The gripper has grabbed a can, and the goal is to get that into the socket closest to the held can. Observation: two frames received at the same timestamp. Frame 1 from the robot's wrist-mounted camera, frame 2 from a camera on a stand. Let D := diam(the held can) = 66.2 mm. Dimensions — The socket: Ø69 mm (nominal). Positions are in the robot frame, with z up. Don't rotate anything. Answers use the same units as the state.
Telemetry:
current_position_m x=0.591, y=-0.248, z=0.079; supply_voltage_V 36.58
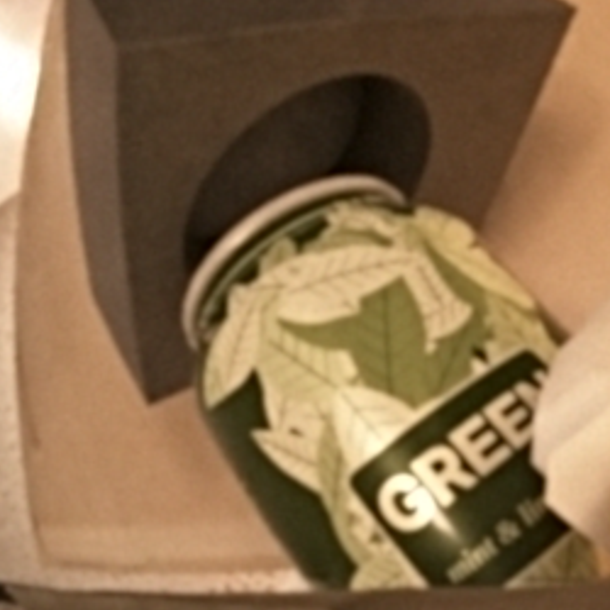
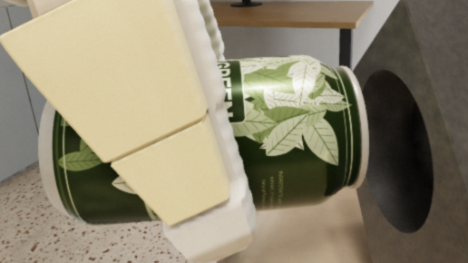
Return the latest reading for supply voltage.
36.58 V
